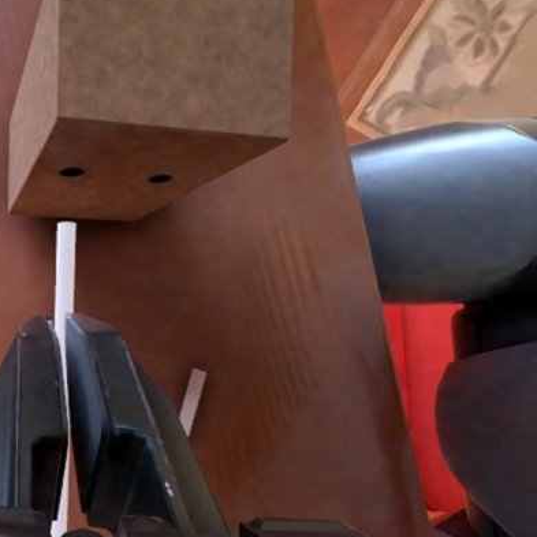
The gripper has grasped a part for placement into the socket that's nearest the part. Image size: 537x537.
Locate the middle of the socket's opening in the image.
(71, 172)

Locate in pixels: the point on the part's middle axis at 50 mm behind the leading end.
(62, 396)

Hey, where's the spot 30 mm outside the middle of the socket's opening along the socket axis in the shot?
(69, 283)

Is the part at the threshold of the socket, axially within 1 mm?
No

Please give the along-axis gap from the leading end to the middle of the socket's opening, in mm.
12.5 mm

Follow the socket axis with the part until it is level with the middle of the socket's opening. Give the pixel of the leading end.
(67, 179)

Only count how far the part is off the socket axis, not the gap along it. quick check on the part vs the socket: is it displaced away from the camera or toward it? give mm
away from the camera, 4.7 mm

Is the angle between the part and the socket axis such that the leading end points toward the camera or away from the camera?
Toward

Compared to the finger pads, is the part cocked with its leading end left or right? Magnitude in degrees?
0°
